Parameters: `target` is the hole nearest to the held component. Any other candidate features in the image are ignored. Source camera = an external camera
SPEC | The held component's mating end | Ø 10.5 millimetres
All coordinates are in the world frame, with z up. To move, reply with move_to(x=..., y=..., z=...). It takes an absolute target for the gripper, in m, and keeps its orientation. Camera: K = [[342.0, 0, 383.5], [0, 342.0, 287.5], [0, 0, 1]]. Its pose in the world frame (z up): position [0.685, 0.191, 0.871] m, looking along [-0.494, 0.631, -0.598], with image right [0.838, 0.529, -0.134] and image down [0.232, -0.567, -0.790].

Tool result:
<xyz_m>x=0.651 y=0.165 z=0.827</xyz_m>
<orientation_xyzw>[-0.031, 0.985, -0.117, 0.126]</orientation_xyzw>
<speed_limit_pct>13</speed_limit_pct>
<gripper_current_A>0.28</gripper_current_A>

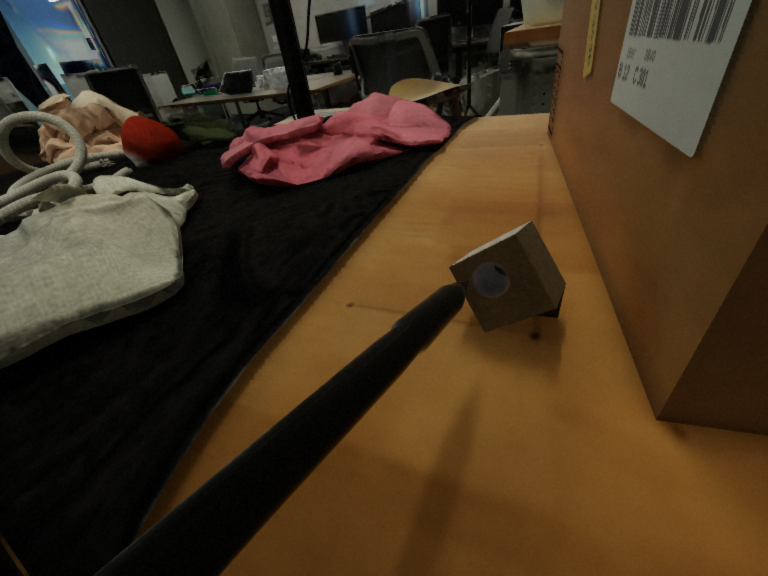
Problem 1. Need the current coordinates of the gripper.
x=0.651 y=0.165 z=0.827
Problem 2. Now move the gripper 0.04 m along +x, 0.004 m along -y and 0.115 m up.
move_to(x=0.691, y=0.161, z=0.942)
